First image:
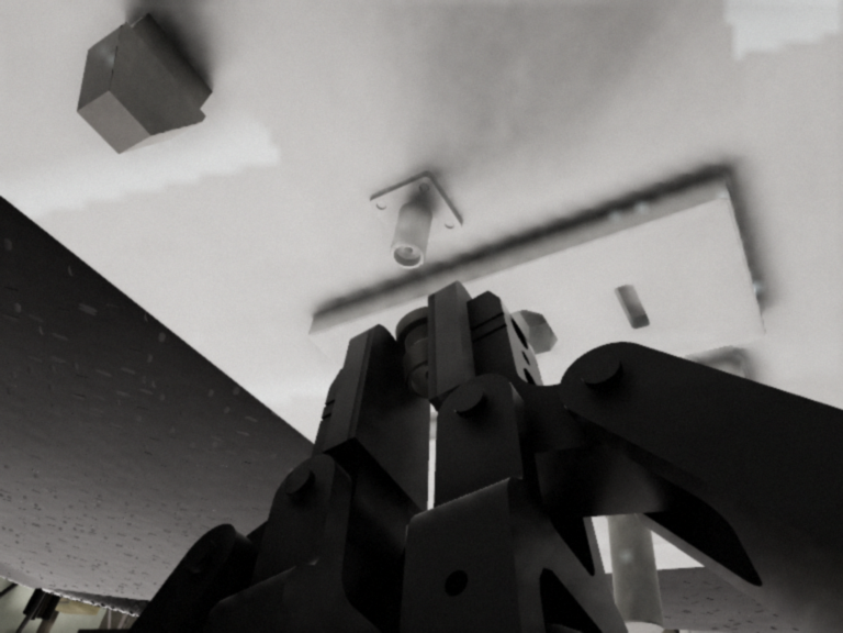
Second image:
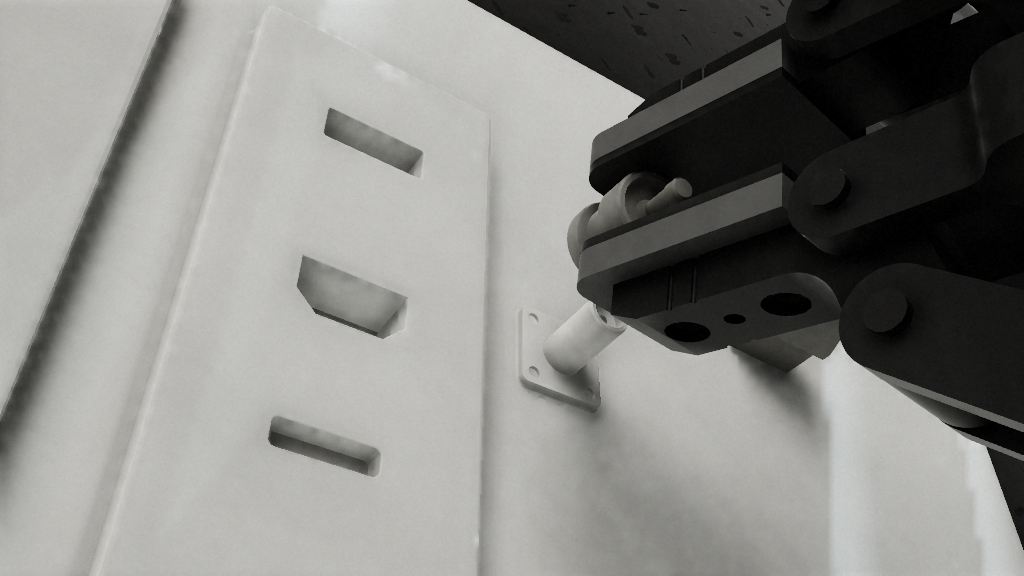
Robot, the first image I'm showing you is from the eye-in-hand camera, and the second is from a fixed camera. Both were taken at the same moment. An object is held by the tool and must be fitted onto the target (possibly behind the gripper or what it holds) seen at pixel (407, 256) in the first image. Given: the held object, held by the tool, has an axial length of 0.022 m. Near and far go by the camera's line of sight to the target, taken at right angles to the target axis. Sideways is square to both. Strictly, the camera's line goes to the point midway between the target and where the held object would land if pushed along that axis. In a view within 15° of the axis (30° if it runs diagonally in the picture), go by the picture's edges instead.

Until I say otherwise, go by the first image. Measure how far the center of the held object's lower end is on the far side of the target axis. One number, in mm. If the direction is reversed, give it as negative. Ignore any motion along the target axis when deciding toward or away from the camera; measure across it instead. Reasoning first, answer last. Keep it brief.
The first image: leading end at (427, 328), target at (407, 256)
The second image: leading end at (605, 250), target at (610, 312)
Let g be the gap along the axis, d the offset away from the first image's camera, and s the offset to the right in the first image
s ≈ 7.5 mm
In the first image it looks 14.7 mm out along the axis: 0.68 g + 0.73 d - 0.03 s = 14.7
In the second image it looks -8.3 mm across the axis (down is positive): -1.0 d - 0.01 s = -8.3
Solving: g = 13.1 mm, d = 8.2 mm
Answer: 8.2
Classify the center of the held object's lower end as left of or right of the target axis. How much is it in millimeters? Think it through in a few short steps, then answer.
Leading end at (427, 328), target at (407, 256)
Gap along the axis ≈ 13.2 mm
Pushed straight on, it lands at (434, 287)
Its miss has a component of 32.1 px right
Scale that way ≈ 4.26 px/mm
Offset = 32.1 / 4.26 = 7.5 mm
Answer: Right, 7.5 mm
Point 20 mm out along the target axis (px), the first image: (393, 321)
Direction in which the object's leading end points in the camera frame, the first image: [-0.14, -0.71, 0.69]
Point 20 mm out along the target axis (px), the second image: (683, 248)
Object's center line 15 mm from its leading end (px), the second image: (656, 209)
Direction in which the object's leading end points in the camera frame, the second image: [-0.44, 0.38, 0.81]
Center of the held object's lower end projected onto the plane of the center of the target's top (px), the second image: (559, 293)
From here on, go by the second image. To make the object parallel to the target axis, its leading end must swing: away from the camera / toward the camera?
Toward
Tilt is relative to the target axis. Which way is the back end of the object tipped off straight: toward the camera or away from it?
The back end is tipped toward the camera.
